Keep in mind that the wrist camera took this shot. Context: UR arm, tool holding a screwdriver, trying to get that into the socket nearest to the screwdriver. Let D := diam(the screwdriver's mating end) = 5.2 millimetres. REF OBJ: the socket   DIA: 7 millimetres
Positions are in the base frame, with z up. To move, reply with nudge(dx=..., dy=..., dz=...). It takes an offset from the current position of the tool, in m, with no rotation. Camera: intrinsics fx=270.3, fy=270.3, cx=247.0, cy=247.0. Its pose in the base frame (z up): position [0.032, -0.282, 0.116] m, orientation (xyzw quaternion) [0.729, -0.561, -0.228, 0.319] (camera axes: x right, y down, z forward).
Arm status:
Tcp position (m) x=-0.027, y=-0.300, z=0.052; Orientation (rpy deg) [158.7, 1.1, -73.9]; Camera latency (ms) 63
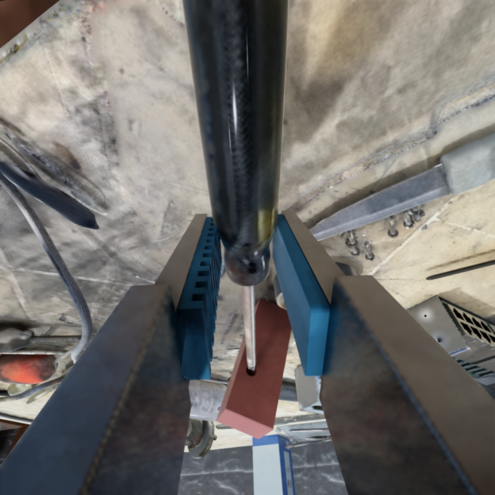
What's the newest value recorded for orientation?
[158.7, 1.1, -73.9]
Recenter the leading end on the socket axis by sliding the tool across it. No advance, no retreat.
nudge(dx=0.000, dy=0.000, dz=0.000)
